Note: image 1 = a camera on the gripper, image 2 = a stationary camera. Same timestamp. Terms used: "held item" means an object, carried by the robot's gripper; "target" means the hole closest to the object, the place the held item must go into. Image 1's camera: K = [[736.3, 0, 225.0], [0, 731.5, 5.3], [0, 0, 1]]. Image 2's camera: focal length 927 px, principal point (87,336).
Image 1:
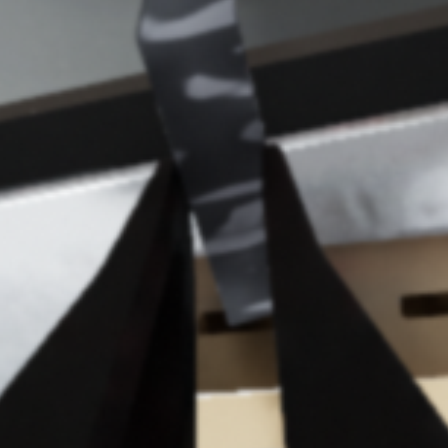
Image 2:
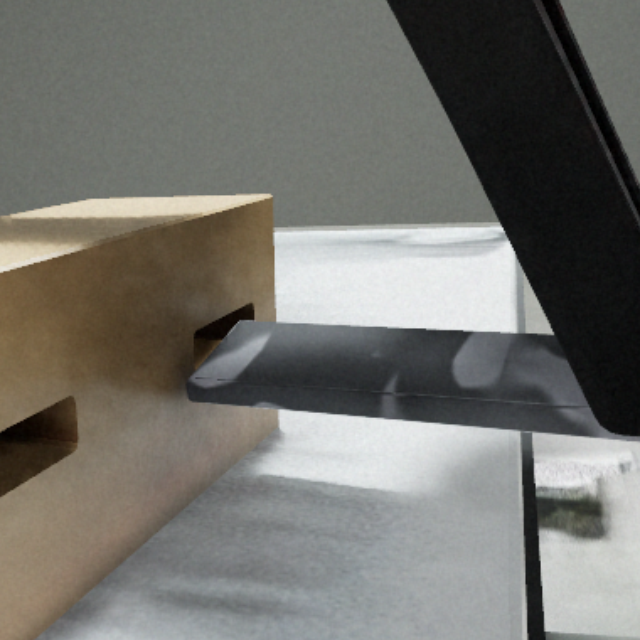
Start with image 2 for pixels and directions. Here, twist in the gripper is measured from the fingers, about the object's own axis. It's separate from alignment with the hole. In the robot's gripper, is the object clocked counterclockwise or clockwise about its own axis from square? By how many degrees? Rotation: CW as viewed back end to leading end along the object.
11 deg counterclockwise

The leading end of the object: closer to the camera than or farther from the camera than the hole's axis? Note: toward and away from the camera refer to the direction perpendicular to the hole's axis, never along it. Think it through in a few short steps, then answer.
Image 2: leading end at (214,358), hole at (226,336)
Image 1: leading end at (264,310), hole at (240,320)
Let g be the gap along the axis, d the offset away from image 2's camera, and s the offset downward in image 2
s ≈ 3.0 mm
In image 2 it looks -1.3 mm out along the axis: 0.92 g + 0.39 d = -1.3
In image 1 it looks 6.1 mm across the axis (right is positive): -0.87 d + 0.49 s = 6.1
Solving: g = 0.8 mm, d = -5.3 mm
Final answer: closer

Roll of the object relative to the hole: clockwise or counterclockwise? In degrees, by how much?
11 deg counterclockwise
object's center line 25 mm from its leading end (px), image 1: (248,250)
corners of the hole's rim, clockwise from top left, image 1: (199,312), (282,305), (283,328), (198,335)
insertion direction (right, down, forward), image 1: [0.16, 0.78, 0.60]
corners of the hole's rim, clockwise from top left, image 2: (193,332), (253,300), (255,340), (195,377)
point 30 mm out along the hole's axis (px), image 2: (467,350)
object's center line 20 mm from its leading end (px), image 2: (374,369)
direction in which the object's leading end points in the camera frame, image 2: [-0.86, -0.05, 0.51]
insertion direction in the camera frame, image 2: [-0.85, -0.05, 0.52]
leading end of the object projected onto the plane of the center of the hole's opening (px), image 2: (208,358)
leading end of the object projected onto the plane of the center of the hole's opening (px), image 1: (265,312)
